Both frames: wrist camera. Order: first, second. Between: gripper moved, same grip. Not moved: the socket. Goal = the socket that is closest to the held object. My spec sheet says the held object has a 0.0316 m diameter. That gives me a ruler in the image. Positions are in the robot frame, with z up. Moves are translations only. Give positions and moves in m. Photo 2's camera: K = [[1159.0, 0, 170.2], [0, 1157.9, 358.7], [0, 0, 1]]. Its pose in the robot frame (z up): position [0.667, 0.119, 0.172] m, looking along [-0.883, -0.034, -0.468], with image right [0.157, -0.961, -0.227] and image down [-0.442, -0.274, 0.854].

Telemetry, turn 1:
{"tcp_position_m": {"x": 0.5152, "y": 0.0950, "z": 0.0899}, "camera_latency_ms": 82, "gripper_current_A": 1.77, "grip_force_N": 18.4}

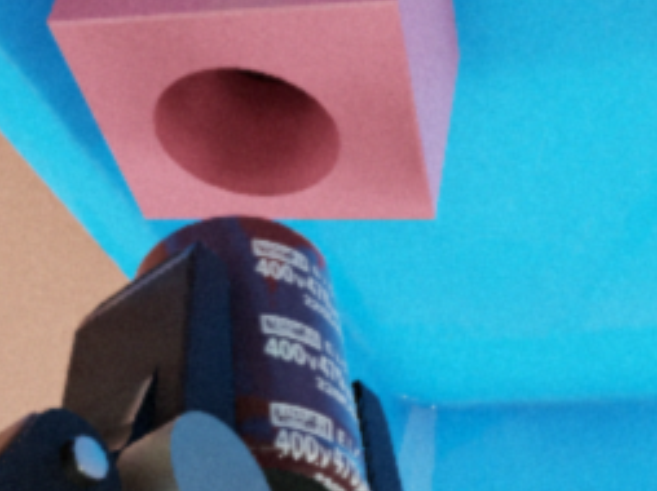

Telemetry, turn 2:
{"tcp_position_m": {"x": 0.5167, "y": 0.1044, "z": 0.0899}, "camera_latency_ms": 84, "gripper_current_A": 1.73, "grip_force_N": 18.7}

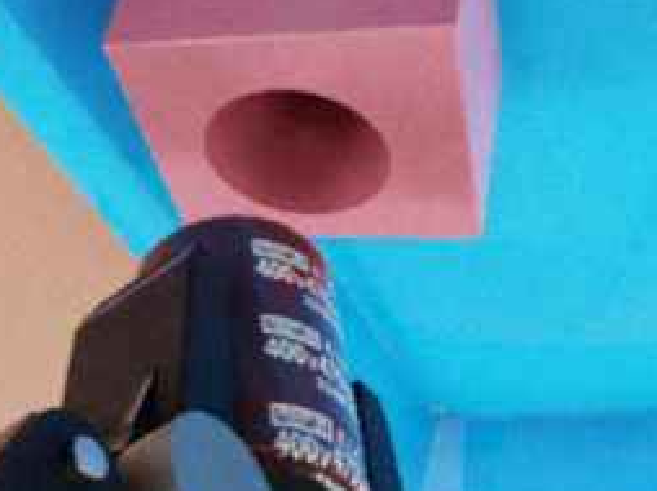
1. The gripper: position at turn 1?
{"x": 0.5152, "y": 0.0950, "z": 0.0899}
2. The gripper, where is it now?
{"x": 0.5167, "y": 0.1044, "z": 0.0899}
